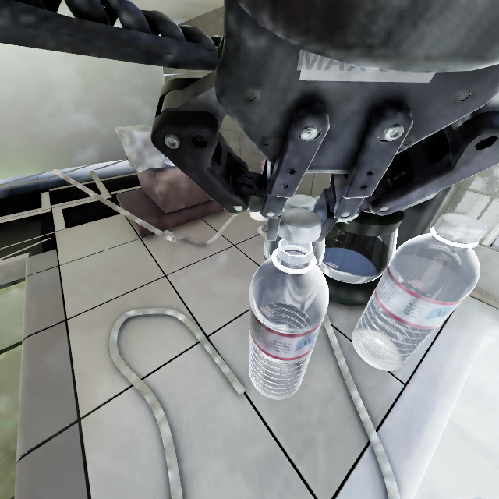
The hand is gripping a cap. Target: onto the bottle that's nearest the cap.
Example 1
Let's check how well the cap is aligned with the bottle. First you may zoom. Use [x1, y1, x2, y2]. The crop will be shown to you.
[230, 180, 330, 280]
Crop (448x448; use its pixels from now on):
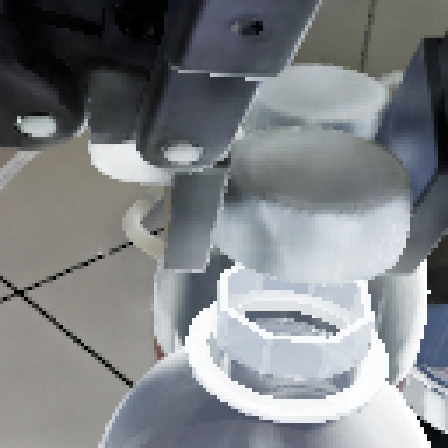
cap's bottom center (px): (303, 231)
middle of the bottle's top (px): (294, 294)
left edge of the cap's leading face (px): (207, 218)
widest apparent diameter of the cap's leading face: 198 px
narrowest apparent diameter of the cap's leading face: 100 px
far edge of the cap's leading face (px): (311, 185)
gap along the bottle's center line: 7.1 mm
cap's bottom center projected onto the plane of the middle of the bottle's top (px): (297, 269)
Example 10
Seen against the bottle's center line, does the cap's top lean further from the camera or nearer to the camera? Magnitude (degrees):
further, 1.1 degrees
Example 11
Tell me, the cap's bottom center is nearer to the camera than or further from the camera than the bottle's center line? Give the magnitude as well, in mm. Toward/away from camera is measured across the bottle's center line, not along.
further, 7.1 mm
